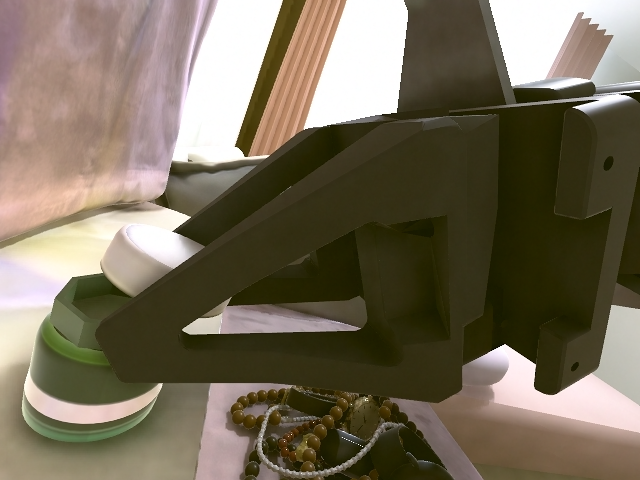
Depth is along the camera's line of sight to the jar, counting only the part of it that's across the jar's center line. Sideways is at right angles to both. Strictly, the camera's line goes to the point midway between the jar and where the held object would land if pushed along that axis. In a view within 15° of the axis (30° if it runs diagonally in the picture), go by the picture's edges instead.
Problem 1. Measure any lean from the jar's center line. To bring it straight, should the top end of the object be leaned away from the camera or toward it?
Lean it 2 degrees toward the camera.
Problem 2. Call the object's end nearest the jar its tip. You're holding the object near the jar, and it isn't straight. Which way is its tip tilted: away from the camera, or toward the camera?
toward
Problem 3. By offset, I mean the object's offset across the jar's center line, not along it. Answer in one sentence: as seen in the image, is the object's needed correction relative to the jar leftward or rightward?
Its needed correction is leftward.
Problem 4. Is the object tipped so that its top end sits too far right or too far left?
right
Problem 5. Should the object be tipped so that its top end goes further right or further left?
left
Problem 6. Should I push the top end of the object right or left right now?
Left
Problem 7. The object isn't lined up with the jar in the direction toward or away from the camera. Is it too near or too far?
Too far
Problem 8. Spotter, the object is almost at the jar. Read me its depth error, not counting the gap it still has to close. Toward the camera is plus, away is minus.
-4 mm
